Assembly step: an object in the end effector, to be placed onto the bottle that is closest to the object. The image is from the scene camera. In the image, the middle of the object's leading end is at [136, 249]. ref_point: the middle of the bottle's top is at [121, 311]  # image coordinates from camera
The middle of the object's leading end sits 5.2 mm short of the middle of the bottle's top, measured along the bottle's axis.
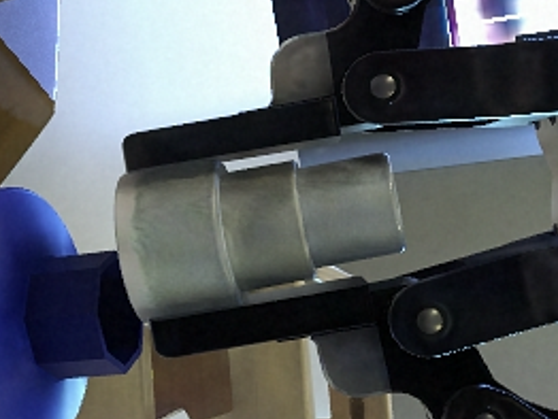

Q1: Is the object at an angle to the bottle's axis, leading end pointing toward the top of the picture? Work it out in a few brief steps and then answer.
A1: Leading end at [136, 249]
30 mm back along its center line: [300, 221]
If it were straight, that would be at [297, 229]
The difference has a component of 8.7 px toward the top of the picture
At about 5.81 px/mm, that's 8.7 / 5.81 = 1.5 mm
Its rear end leans asin(1.5 / 30) = 3° that way, so its leading end points toward the bottom of the picture
=> no
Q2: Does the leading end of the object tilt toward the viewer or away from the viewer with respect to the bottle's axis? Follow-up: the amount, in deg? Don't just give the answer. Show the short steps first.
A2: If it were straight, the object would be seen about 67° from end-on
It's seen about 76° from end-on
Its rear end leans 76 - 67 = 9° away from the viewer, so its leading end points toward the viewer
=> 9 degrees toward
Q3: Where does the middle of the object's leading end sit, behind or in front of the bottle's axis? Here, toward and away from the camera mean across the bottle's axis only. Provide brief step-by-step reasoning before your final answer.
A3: Leading end at [136, 249], bottle at [121, 311]
Gap along the axis ≈ 5.2 mm
Pushed straight on, it lands at [109, 252]
Its miss has a component of 5.1 px toward the viewer
Scale that way ≈ 2.23 px/mm
Offset = 5.1 / 2.23 = 2.3 mm
=> in front
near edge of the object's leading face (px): [116, 248]
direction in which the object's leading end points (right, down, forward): [-0.96, 0.18, 0.20]
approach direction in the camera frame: [-0.93, 0.14, 0.35]
